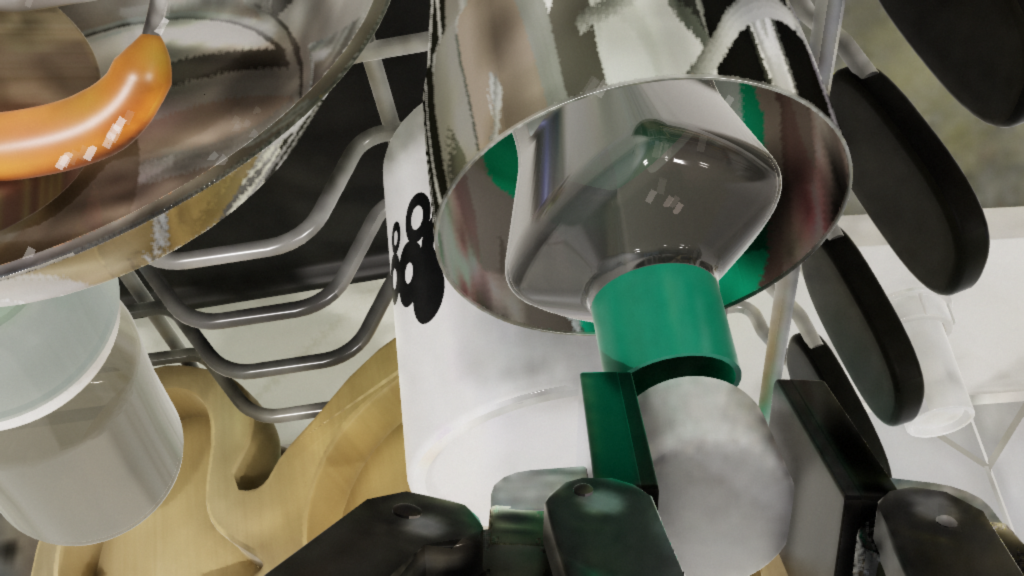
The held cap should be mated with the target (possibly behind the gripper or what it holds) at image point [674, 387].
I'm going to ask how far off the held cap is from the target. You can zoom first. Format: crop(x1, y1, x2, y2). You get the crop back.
crop(480, 186, 870, 576)
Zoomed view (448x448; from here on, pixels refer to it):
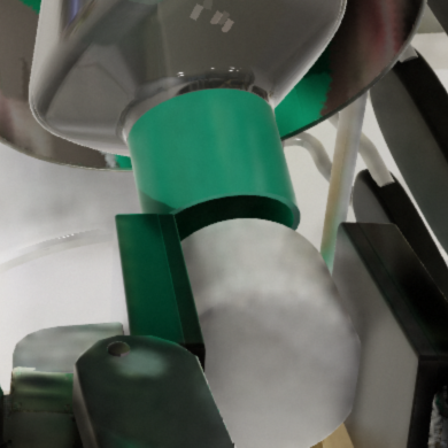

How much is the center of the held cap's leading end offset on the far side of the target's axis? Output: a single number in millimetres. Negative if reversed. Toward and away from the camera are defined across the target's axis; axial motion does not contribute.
+1.6

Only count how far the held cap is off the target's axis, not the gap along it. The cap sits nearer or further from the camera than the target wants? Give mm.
Further, 1.6 mm.

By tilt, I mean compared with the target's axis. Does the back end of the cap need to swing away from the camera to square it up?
Yes

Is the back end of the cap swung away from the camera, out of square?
No

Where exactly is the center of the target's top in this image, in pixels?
(223, 232)

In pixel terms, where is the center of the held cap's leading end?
(240, 300)

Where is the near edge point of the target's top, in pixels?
(215, 195)

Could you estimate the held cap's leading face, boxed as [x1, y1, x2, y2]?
[148, 217, 332, 378]

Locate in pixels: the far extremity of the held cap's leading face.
(260, 375)

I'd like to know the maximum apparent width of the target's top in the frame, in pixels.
156 px

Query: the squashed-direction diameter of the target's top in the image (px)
71 px

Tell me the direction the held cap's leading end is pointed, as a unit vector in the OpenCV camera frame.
[-0.02, -0.38, 0.93]

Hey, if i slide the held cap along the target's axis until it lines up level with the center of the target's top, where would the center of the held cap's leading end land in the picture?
(226, 237)
